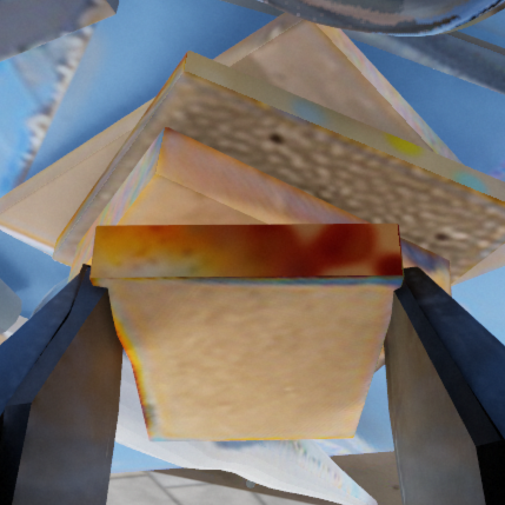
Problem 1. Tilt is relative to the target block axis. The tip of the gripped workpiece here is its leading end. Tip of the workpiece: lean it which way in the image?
Right

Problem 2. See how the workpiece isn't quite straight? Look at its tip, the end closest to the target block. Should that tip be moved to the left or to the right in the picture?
Right

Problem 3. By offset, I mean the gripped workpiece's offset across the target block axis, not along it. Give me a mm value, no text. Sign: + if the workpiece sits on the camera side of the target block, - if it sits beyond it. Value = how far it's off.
2.1

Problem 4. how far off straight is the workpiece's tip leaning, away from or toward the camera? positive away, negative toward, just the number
-4°

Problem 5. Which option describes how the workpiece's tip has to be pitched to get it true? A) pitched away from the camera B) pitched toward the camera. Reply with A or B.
A

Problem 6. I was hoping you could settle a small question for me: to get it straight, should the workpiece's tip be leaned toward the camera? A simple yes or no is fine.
No

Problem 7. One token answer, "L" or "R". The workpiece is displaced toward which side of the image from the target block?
L

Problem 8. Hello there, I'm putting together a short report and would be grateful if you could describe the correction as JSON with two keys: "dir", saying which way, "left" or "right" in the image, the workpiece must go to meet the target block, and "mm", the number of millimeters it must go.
{"dir": "right", "mm": 1.9}
